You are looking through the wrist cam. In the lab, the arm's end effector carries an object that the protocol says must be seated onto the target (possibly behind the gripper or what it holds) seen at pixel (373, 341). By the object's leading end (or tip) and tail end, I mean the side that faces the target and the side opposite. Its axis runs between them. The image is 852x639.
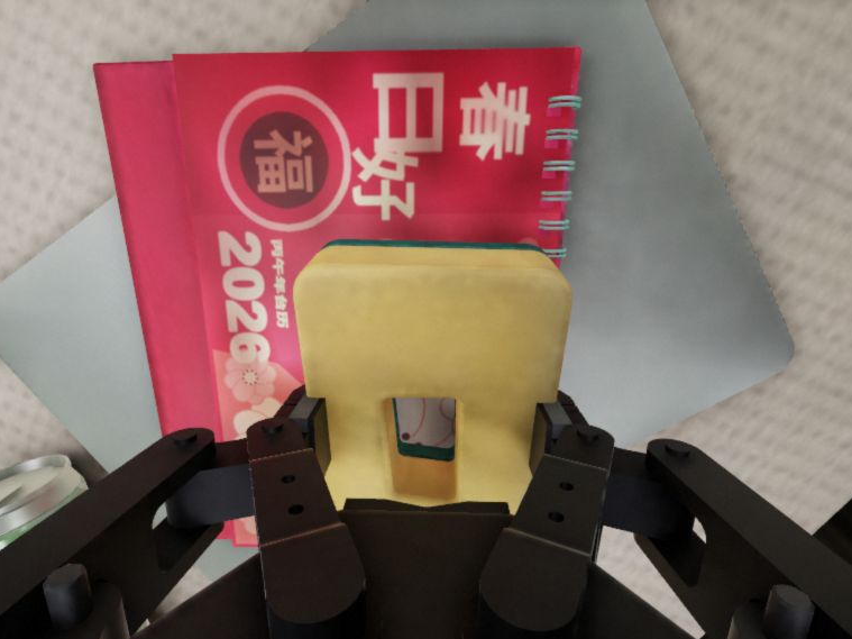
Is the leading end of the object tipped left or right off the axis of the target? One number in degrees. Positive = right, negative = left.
-3
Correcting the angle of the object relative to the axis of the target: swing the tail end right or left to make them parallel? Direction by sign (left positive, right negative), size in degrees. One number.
+3
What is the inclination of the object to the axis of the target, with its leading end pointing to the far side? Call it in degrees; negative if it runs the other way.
-7
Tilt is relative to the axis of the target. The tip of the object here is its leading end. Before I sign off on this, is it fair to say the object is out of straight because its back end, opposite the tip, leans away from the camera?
Yes
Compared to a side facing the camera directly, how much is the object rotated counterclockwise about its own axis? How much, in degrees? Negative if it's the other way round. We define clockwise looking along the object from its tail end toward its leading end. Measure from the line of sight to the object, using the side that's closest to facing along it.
0
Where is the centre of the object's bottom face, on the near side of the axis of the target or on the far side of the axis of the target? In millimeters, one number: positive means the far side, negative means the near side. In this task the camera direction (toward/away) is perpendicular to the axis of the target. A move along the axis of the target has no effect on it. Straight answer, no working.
+4.4
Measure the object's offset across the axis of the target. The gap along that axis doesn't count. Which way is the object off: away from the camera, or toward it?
away
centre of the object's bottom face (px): [430, 397]
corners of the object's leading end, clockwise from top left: [315, 237], [554, 243], [516, 517], [338, 511]
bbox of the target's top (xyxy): [163, 46, 576, 557]
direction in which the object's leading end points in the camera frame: [0.02, -0.41, 0.91]
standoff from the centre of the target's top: 29.4 mm
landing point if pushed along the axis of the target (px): [432, 365]
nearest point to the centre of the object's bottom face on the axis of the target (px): [361, 368]
